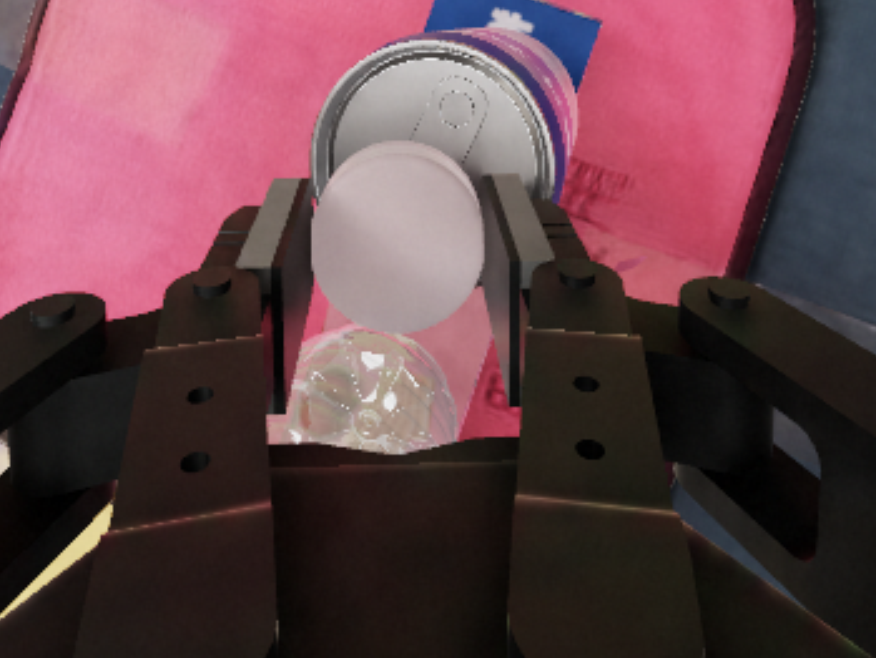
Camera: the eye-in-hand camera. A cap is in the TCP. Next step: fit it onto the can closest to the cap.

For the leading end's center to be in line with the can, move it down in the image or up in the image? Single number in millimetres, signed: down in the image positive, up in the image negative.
-11
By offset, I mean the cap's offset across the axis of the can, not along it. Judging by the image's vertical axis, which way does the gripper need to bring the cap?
Up
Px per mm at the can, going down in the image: 4.9
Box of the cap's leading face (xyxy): [317, 140, 481, 306]
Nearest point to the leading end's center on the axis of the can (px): (422, 169)
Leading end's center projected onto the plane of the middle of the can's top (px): (407, 215)
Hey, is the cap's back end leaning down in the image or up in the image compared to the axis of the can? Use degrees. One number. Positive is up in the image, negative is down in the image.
-1.1
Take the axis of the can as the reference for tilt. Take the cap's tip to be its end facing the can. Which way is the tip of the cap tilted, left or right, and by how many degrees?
Left, 13.0 degrees
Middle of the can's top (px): (430, 163)
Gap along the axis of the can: 7 mm
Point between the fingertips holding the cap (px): (397, 241)
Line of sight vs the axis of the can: 15.8°
